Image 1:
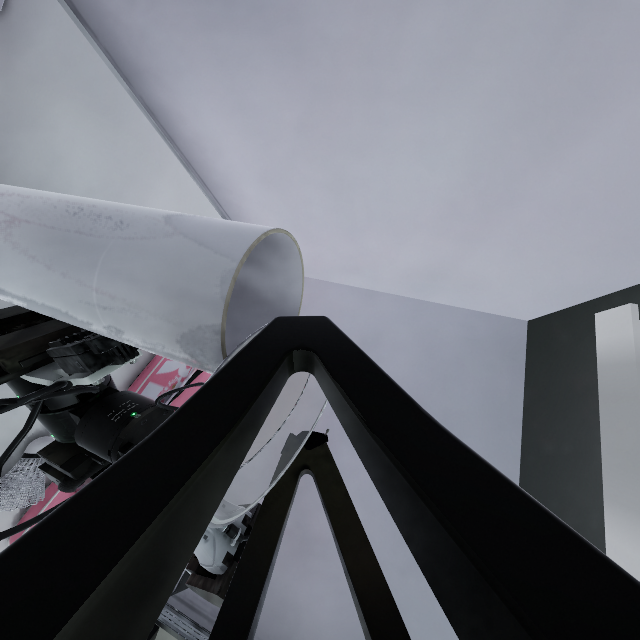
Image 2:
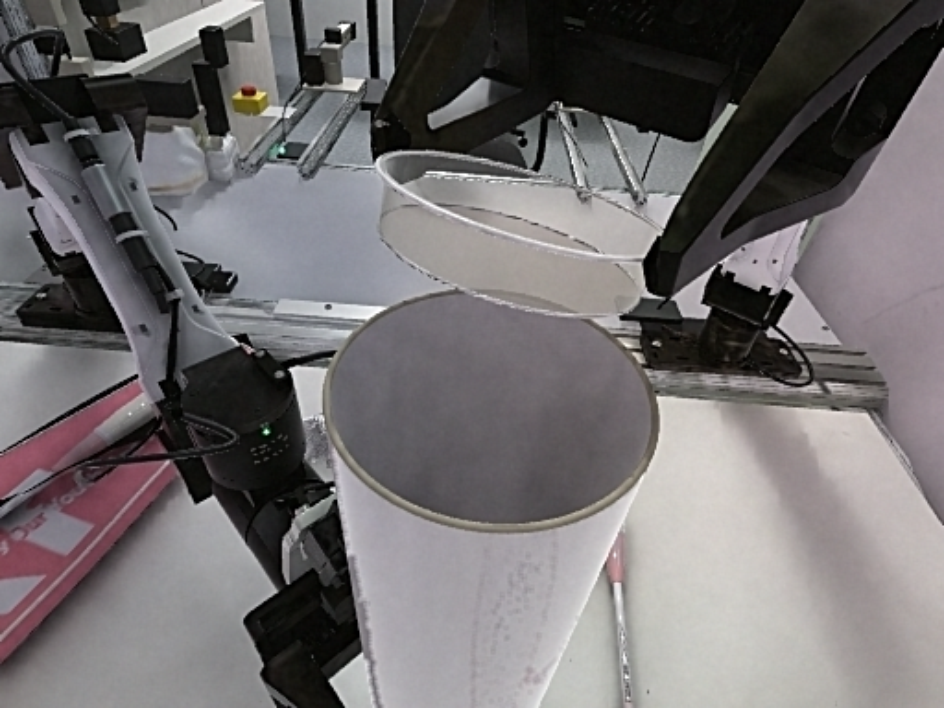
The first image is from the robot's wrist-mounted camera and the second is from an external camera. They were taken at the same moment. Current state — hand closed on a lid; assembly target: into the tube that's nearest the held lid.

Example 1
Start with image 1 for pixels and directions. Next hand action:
Swing the lid's tail end 10.8° up in the image and 10.5° farther from the camera, pivoting on its leading end. Move the lid 32.1 mm up in the image and 4.8 mm farther from the camera. Then slide it straight in.
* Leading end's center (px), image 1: [268, 393]
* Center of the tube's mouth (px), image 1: [275, 310]
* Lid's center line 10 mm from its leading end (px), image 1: [289, 408]
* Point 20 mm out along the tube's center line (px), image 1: [319, 321]
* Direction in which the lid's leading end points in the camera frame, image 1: [-0.83, -0.36, 0.42]
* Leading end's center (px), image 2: [510, 253]
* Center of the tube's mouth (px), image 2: [492, 382]
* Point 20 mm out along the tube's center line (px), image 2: [503, 299]
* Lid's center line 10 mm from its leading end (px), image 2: [523, 210]
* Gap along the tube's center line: 10.3 mm
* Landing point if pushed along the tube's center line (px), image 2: [505, 290]
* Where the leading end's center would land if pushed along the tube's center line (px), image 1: [244, 385]
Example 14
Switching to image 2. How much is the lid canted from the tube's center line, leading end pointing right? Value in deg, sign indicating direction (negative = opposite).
-8.6
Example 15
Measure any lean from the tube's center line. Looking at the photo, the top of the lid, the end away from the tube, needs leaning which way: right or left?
left
